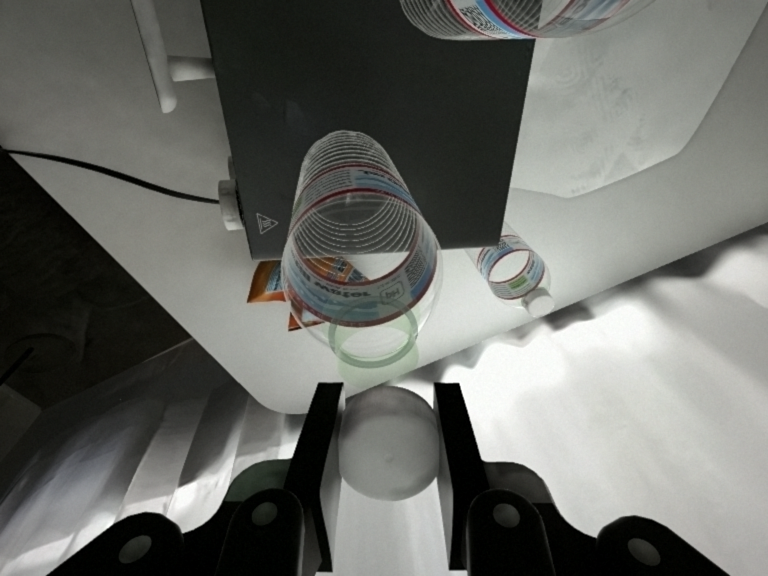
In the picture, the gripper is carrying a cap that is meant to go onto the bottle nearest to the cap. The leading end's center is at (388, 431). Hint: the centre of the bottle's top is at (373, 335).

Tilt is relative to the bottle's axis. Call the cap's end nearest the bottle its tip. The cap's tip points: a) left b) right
b

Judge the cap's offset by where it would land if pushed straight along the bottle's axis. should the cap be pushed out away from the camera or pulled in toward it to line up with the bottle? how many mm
pulled in toward the camera, 12.6 mm

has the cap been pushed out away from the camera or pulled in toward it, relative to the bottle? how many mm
pushed out away from the camera, 12.6 mm

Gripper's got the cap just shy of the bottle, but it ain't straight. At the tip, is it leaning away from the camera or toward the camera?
Away

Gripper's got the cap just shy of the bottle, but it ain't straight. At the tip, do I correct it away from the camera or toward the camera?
Toward

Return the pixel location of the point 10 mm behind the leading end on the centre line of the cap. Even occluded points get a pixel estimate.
(388, 455)

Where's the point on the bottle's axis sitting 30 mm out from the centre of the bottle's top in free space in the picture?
(386, 413)

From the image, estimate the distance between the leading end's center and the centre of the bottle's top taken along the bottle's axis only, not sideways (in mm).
25.6

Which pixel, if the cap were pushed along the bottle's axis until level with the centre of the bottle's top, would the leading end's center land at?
(378, 365)

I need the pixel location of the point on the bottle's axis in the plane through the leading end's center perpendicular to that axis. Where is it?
(383, 399)
